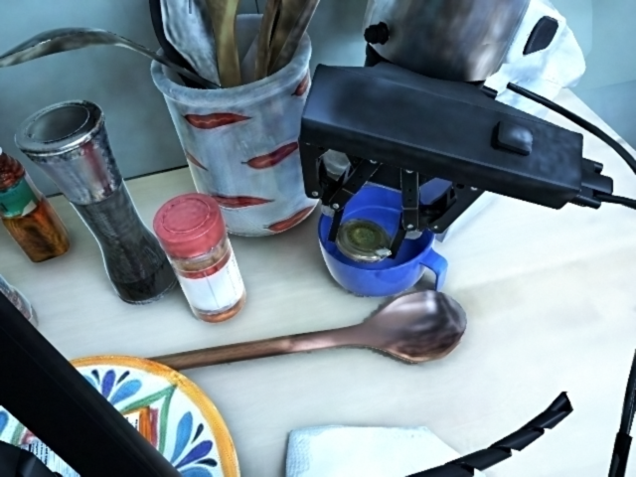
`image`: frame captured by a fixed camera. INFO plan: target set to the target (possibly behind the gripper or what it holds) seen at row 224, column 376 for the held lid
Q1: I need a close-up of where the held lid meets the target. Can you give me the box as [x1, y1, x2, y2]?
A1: [200, 140, 490, 430]
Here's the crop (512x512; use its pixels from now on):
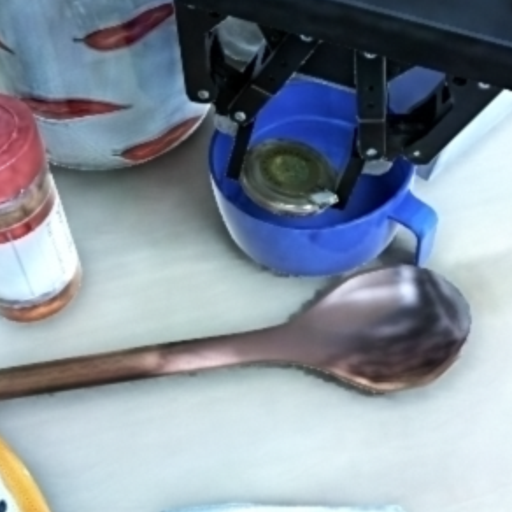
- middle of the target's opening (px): (311, 148)
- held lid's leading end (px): (287, 179)
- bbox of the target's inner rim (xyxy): [214, 81, 411, 225]
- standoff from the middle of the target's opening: 14.4 mm
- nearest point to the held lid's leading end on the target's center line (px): (310, 129)
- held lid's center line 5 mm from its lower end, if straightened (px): (287, 173)

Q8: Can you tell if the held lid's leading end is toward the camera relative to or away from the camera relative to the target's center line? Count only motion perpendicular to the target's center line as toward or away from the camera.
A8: toward

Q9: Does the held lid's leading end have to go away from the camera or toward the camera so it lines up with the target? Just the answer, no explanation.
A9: away

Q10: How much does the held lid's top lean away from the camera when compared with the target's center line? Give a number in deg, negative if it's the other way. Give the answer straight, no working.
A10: +3.5

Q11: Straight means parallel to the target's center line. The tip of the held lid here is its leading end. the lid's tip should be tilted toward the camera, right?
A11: no

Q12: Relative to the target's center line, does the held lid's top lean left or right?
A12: right
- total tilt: 14.7°
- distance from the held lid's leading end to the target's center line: 35.9 mm
